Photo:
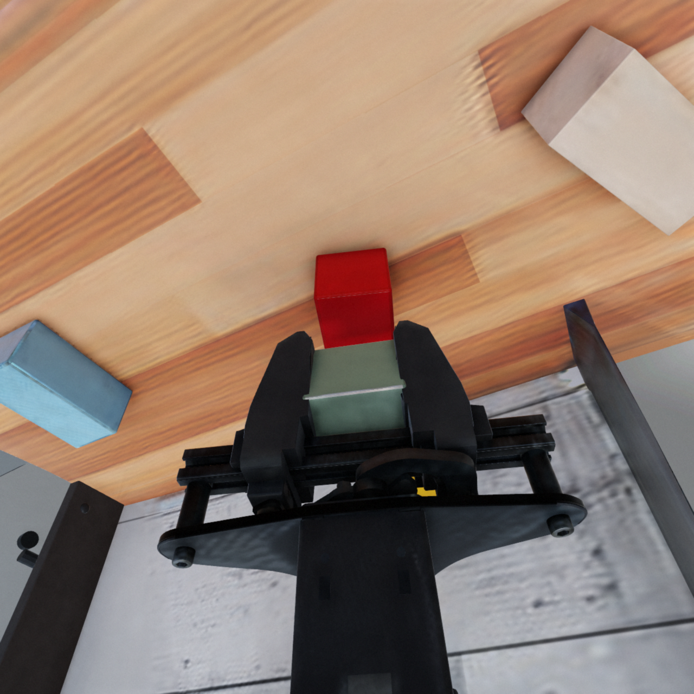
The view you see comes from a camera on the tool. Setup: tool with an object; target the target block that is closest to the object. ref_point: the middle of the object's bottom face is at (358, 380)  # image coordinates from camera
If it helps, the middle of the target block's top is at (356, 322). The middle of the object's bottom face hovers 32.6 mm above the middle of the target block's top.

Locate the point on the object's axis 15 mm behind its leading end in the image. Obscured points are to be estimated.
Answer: (359, 406)
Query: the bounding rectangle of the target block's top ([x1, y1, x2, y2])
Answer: [312, 289, 396, 352]
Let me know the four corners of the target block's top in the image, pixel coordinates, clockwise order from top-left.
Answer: (312, 298), (392, 289), (396, 345), (324, 352)
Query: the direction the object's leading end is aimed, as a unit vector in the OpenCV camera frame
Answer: [0.00, -0.48, 0.88]
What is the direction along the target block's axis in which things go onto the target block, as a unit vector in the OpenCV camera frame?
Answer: [-0.02, -0.70, 0.71]
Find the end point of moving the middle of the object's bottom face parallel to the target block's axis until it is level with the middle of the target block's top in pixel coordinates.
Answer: (355, 318)
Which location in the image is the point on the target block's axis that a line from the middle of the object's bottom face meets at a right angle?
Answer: (359, 384)
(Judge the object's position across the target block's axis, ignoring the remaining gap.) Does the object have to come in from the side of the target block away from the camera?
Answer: No
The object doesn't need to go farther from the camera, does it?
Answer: Yes, it does.
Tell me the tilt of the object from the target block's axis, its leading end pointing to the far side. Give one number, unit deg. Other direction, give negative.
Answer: 16
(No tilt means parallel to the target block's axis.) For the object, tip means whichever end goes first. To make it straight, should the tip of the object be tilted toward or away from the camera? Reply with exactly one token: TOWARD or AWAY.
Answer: TOWARD
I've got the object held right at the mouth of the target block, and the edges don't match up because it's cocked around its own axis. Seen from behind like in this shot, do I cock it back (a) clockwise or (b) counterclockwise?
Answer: a
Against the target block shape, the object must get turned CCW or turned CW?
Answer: CW
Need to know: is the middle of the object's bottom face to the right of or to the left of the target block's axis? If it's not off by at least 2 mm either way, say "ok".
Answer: ok
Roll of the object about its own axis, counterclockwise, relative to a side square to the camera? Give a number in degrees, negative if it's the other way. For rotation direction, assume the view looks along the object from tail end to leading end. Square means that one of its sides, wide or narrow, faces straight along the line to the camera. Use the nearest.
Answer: 6
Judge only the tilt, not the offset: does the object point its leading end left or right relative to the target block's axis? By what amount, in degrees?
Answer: 0°
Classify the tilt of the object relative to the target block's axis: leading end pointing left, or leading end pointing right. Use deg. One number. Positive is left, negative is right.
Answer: 0
